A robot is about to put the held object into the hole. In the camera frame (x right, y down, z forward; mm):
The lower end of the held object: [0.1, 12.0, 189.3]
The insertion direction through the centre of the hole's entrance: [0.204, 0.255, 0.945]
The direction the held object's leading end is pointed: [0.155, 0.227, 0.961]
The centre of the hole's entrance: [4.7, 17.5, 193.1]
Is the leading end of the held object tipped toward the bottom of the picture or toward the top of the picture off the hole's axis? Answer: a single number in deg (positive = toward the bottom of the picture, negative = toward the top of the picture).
-2
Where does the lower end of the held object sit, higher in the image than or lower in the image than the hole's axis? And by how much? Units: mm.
4.3 mm higher
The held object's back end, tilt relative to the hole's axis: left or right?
right
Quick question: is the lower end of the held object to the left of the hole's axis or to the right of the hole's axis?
left
